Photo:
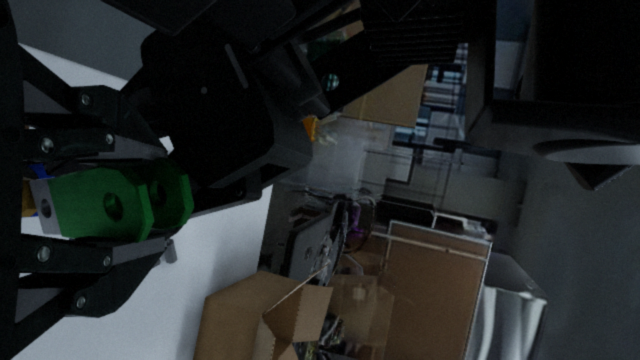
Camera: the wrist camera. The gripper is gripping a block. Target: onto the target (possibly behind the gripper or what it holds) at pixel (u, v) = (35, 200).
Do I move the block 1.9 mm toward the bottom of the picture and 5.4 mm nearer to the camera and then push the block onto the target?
Not yet. Swing the block's tail end 9° toward the bottom of the picture and 18° further from the camera, pivoting on its leading end. Then make that move, and push it straight on.
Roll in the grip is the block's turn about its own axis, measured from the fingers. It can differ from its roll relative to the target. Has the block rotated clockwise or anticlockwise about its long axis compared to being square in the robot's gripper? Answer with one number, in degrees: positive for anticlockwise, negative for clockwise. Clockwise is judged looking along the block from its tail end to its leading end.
14
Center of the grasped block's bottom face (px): (58, 203)
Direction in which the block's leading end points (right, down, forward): [-0.87, 0.06, 0.49]
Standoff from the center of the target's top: 7.1 mm
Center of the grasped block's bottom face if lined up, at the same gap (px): (46, 203)
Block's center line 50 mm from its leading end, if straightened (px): (141, 226)
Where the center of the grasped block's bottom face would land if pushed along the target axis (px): (47, 199)
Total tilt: 20°
